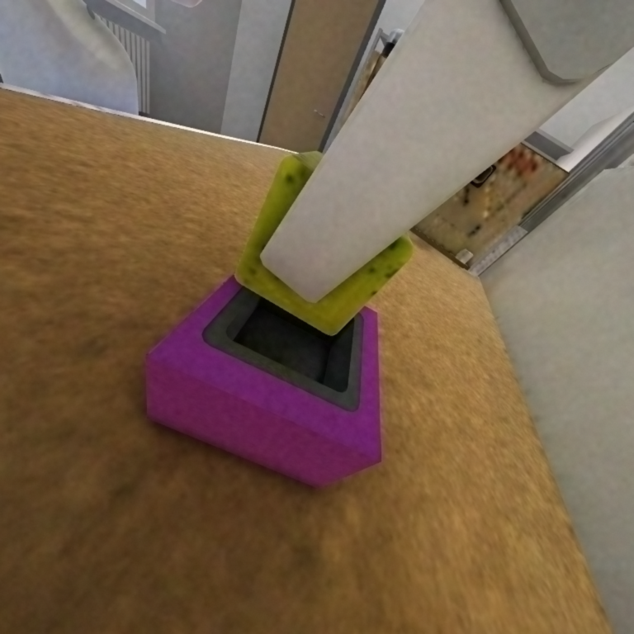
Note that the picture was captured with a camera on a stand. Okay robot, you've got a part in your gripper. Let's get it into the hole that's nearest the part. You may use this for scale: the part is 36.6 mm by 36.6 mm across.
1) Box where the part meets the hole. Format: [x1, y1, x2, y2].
[160, 180, 440, 460]
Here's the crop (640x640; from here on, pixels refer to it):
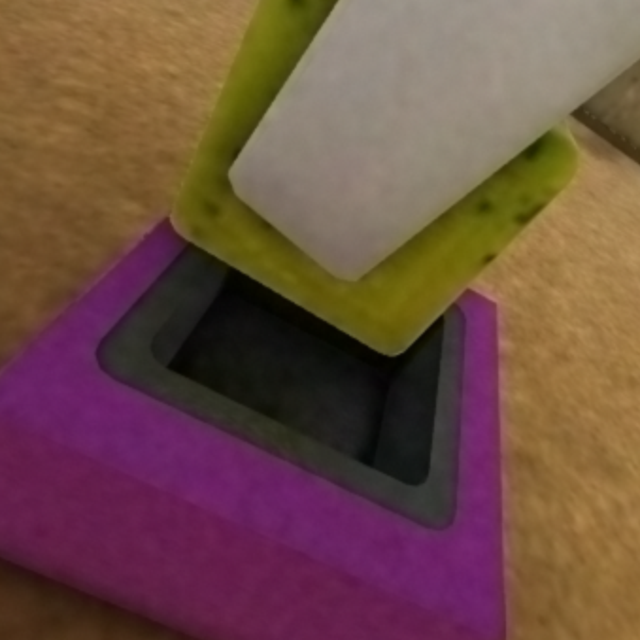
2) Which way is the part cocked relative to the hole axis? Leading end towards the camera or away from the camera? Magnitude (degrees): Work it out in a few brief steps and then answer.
If it were straight, the part would be seen about 57° from end-on
It's seen about 58° from end-on
Its back end leans 58 - 57 = 1° away from the camera, so its leading end points towards the camera
Answer: towards, 1°
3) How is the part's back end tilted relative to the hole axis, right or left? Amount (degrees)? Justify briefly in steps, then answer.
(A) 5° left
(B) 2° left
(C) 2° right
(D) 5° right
Leading end at (313, 239)
10 mm back along its center line: (344, 192)
If it were straight, that would be at (339, 190)
The difference has a component of 5.3 px right
At about 6.73 px/mm, that's 5.3 / 6.73 = 0.8 mm
Its back end leans asin(0.8 / 10) = 5° that way, so its leading end points left
Answer: D
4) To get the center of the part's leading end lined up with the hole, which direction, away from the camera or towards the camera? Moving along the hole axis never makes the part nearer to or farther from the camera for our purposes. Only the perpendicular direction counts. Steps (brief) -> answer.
Leading end at (313, 239), hole at (327, 328)
Gap along the axis ≈ 7.7 mm
Pushed straight in, it lands at (295, 272)
Its miss has a component of 31.8 px away from the camera
Scale that way ≈ 3.83 px/mm
Offset = 31.8 / 3.83 = 8.3 mm
Answer: towards
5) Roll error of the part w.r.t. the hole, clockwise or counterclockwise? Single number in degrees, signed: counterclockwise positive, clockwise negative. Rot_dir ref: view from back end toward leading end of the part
1
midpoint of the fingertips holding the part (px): (333, 167)
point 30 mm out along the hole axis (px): (426, 174)
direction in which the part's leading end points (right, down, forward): [-0.52, 0.62, 0.58]
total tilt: 5°
